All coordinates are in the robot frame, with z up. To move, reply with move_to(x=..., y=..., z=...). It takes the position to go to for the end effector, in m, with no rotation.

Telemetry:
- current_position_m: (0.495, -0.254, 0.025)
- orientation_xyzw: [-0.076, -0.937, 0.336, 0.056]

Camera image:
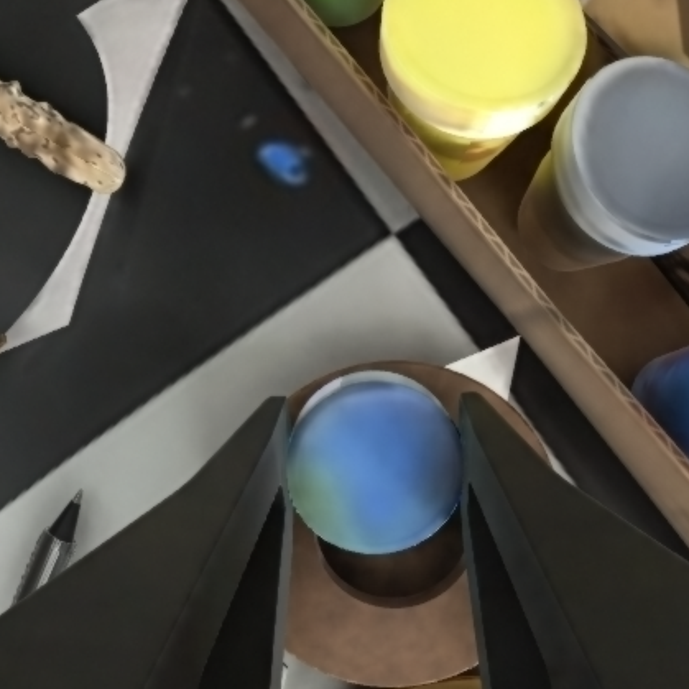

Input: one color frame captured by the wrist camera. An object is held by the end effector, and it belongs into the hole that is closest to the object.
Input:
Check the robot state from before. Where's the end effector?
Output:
(0.495, -0.254, 0.025)

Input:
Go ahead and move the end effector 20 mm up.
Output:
move_to(x=0.495, y=-0.254, z=0.045)
